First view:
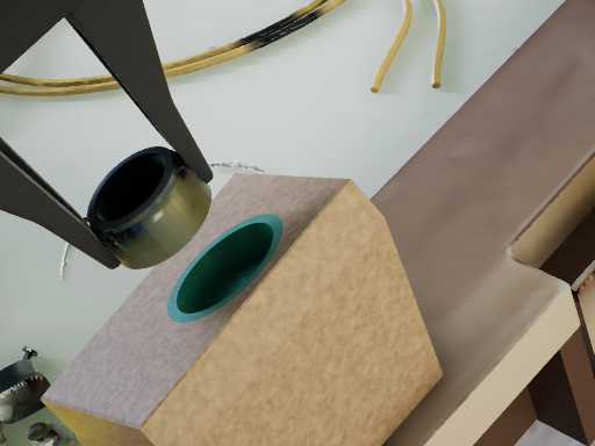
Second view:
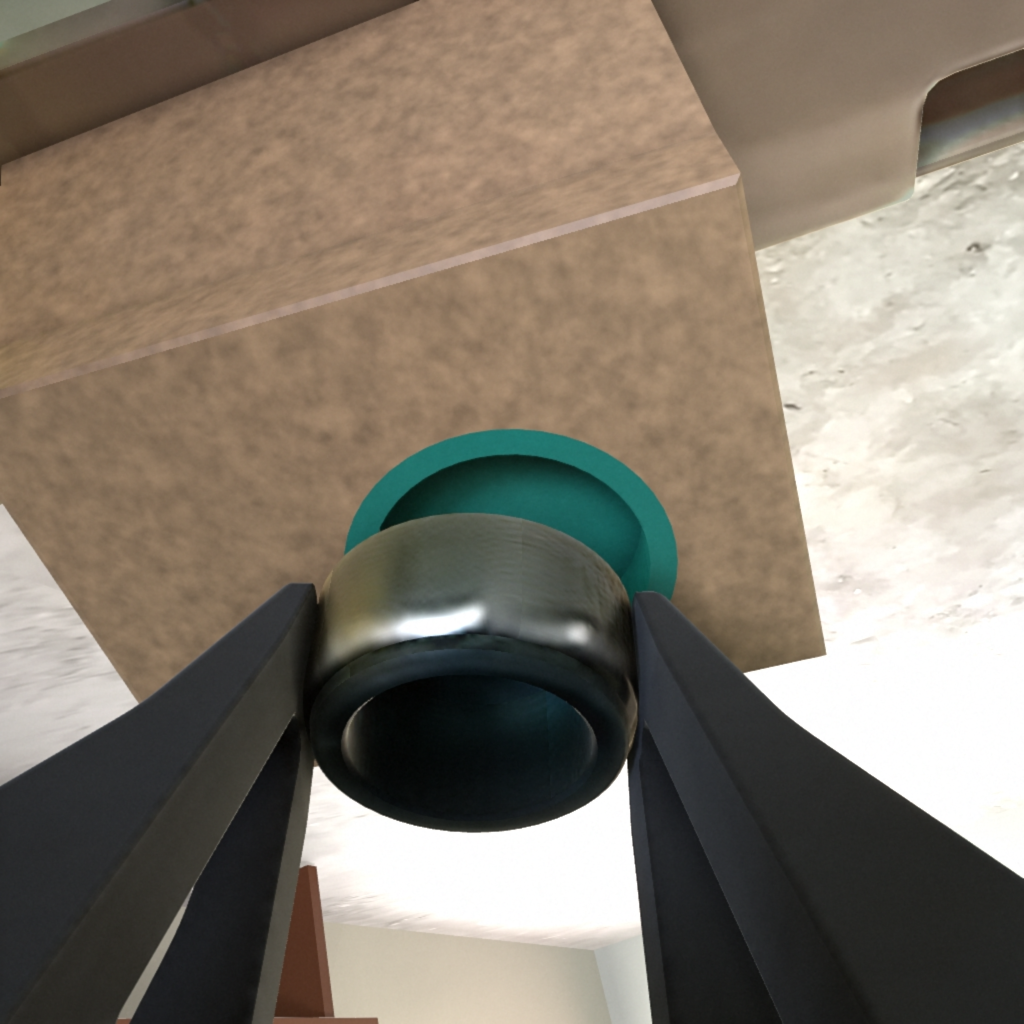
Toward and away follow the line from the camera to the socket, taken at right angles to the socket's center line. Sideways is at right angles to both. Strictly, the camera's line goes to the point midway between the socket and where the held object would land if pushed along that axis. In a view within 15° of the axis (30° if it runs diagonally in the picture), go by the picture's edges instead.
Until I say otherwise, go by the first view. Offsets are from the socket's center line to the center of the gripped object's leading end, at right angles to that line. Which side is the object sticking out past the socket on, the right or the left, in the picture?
left
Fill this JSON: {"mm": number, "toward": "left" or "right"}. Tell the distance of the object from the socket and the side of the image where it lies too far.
{"mm": 4.2, "toward": "left"}
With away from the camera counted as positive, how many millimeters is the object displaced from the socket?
8.3 mm
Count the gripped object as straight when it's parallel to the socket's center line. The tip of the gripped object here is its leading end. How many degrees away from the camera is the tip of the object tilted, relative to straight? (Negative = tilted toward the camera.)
9.4°
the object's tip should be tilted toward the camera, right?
yes
